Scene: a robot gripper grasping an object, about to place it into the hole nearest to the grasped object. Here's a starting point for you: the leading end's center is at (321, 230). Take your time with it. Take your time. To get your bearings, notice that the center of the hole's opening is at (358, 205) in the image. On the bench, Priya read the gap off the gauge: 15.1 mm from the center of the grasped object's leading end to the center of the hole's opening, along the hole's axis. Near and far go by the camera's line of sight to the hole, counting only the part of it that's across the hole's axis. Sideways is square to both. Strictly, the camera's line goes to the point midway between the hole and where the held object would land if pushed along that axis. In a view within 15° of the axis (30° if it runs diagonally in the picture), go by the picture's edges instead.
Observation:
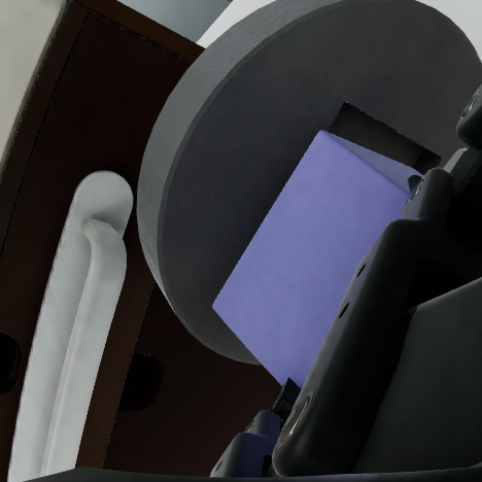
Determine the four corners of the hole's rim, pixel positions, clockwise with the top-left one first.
(344, 100), (442, 157), (369, 284), (256, 261)
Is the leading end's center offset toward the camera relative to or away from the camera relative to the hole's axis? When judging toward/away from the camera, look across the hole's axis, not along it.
toward
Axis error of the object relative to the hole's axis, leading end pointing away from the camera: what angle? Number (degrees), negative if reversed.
-14.0
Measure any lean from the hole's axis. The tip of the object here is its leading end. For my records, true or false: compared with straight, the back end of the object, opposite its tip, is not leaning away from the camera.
False
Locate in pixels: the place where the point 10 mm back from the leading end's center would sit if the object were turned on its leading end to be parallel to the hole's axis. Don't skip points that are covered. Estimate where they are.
(340, 246)
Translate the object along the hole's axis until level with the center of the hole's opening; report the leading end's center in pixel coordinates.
(295, 208)
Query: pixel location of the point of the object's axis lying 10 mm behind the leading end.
(343, 250)
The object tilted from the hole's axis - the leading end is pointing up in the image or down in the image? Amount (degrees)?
1.4 deg up
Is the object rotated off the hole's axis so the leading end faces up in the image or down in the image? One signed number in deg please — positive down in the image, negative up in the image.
-1.4
